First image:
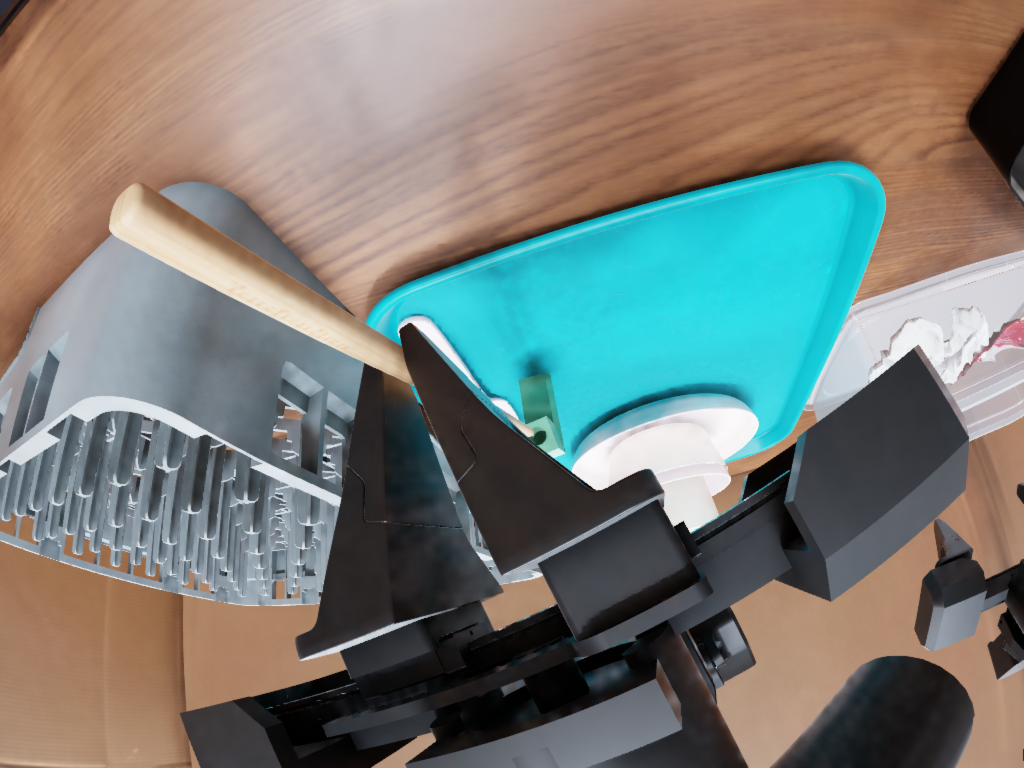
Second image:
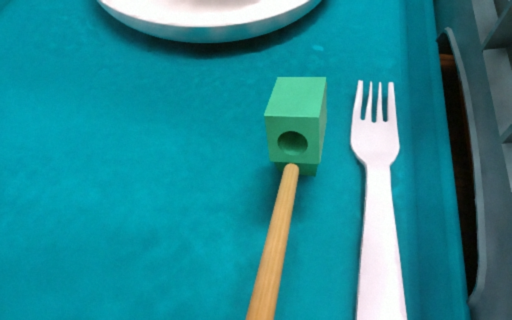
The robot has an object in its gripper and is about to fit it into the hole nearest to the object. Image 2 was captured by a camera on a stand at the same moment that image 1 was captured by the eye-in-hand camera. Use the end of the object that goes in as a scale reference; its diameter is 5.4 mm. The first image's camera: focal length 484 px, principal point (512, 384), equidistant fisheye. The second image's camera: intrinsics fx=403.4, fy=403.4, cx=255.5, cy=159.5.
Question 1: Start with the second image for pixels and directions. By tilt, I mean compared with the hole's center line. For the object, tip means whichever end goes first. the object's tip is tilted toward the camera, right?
no
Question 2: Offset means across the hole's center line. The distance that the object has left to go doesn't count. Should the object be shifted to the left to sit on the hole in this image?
Yes
